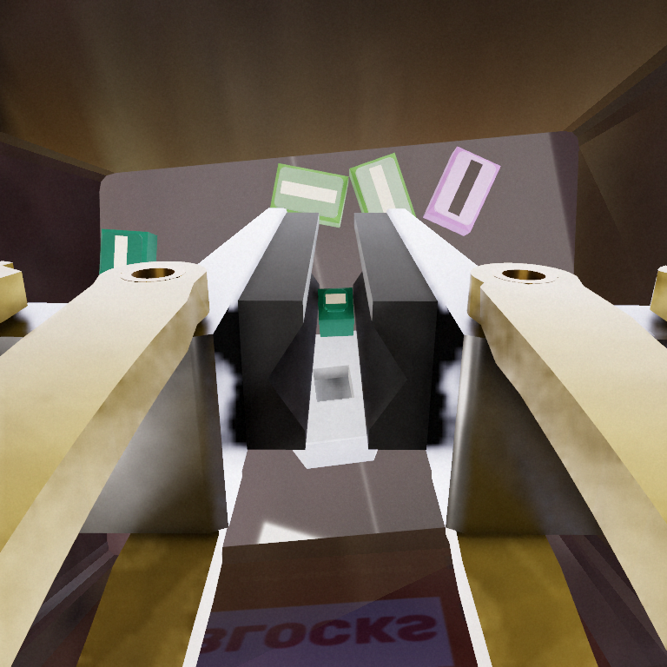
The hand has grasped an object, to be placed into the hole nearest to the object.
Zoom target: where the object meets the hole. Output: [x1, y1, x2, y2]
[220, 240, 450, 470]
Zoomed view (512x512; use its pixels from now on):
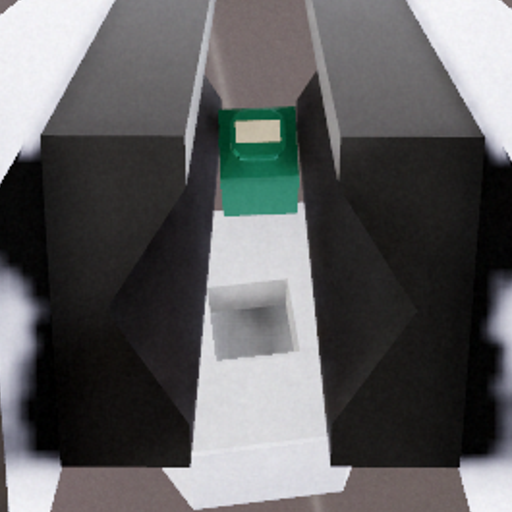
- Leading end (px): (258, 181)
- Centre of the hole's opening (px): (252, 318)
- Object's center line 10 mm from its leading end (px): (258, 139)
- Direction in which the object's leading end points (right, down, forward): [0.01, 0.40, 0.92]
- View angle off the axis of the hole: 28 degrees
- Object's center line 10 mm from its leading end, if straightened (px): (260, 125)
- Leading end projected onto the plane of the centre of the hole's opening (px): (255, 330)
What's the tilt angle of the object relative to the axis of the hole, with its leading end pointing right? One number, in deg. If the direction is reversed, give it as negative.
1
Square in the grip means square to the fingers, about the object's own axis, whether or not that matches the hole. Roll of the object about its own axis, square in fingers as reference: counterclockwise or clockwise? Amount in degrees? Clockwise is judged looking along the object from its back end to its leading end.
Counterclockwise, 3 degrees
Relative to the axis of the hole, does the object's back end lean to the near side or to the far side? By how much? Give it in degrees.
Near side, 10 degrees
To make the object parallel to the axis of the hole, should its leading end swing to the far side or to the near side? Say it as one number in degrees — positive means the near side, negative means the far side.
10
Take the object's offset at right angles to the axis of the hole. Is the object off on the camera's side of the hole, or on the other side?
the camera's side
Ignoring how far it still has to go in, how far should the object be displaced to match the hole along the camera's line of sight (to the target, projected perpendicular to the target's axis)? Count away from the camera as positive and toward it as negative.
+1.7 mm
